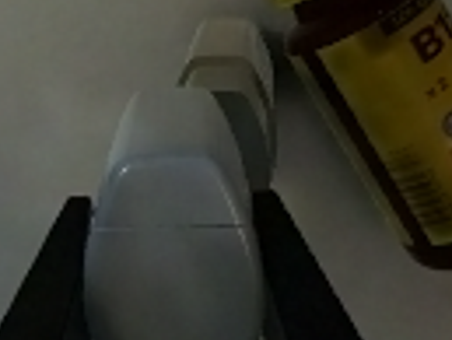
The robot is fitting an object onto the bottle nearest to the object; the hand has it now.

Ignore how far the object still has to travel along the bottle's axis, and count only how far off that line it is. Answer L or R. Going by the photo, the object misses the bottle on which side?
L

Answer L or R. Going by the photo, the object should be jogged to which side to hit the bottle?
R

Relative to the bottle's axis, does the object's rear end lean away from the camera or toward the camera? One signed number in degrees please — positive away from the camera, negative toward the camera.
-1

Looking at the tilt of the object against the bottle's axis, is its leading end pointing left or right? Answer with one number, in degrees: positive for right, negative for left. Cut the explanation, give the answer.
-4

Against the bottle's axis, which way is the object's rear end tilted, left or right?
Right
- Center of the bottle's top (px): [218, 174]
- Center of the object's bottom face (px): [176, 191]
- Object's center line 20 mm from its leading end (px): [175, 229]
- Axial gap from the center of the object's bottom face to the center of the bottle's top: 0.020 m
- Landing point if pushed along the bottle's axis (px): [183, 161]
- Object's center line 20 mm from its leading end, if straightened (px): [167, 230]
